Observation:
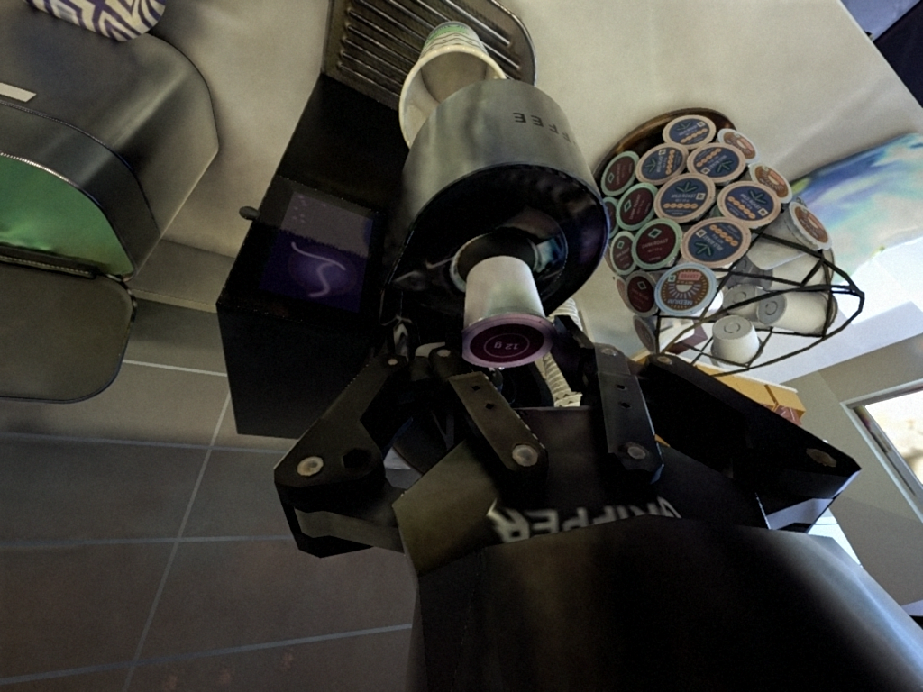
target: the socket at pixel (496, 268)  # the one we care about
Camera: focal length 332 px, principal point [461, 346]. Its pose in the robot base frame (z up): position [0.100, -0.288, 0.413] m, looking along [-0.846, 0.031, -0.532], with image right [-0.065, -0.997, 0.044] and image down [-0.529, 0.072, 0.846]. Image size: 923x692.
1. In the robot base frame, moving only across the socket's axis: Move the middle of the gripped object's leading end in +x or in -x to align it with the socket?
-x

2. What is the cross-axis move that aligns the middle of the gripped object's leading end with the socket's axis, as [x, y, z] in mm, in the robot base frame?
[-5.8, -0.3, 0.0]

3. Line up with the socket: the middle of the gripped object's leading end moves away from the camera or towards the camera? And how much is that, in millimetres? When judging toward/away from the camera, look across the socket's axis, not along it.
Away, 6 mm

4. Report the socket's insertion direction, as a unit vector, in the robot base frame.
[0.00, 0.00, -1.00]

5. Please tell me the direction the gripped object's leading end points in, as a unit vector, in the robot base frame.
[0.01, -0.01, -1.00]
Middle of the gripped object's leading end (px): [498, 279]
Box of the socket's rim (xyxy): [452, 232, 541, 297]
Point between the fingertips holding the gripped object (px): [504, 331]
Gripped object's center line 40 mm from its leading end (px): [505, 337]
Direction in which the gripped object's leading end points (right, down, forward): [-0.03, -0.85, 0.52]
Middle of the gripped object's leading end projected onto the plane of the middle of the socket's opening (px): [496, 261]
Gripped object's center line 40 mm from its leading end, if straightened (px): [506, 337]
